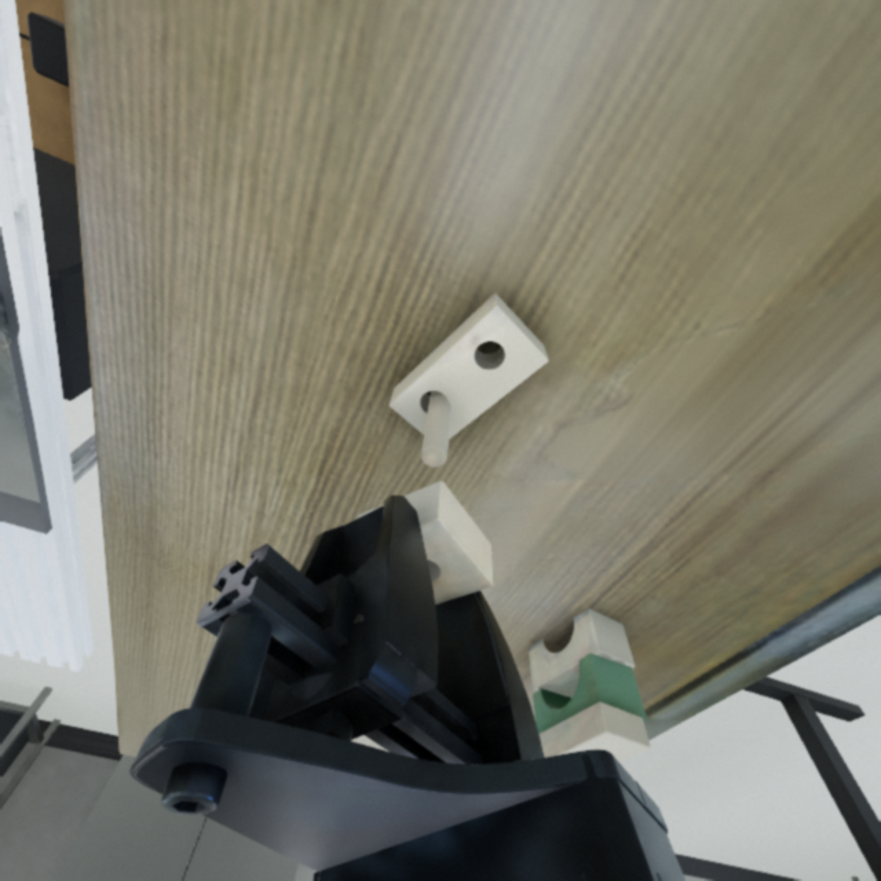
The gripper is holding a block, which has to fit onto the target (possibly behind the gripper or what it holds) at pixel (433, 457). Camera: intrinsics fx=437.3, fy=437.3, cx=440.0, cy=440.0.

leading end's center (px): (426, 529)
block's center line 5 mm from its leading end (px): (424, 542)
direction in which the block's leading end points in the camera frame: [0.06, -0.58, 0.81]
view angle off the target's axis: 38.2 degrees
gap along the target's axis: 28.8 mm
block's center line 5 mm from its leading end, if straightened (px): (424, 542)
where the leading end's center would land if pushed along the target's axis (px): (433, 468)

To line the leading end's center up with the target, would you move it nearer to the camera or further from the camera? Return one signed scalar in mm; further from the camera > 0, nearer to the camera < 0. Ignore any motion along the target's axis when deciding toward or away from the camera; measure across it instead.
-4.8
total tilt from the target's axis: 0.1 degrees
